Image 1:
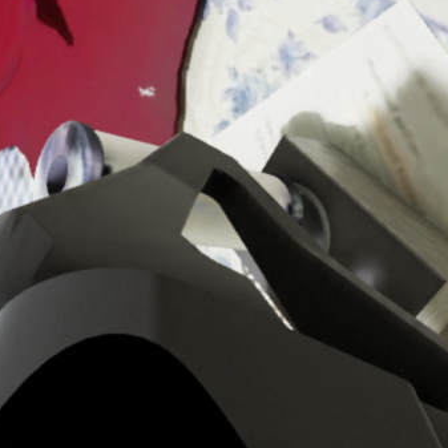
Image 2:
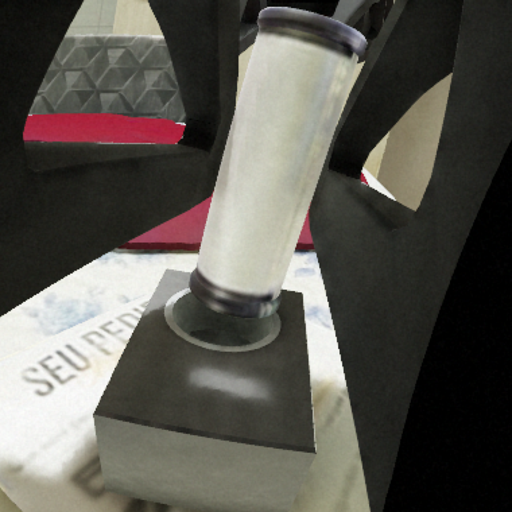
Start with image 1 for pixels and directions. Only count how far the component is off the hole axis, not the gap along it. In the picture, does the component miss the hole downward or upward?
It misses upward in the picture.
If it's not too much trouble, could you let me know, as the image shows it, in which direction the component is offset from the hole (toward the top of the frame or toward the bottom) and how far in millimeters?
Toward the top of the frame, 5 mm
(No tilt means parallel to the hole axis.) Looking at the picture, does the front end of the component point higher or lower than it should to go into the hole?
lower
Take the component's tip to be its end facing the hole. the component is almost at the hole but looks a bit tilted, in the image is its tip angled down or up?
its tip is angled down.
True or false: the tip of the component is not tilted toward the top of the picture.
True
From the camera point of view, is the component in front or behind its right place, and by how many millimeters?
Behind, 3 mm
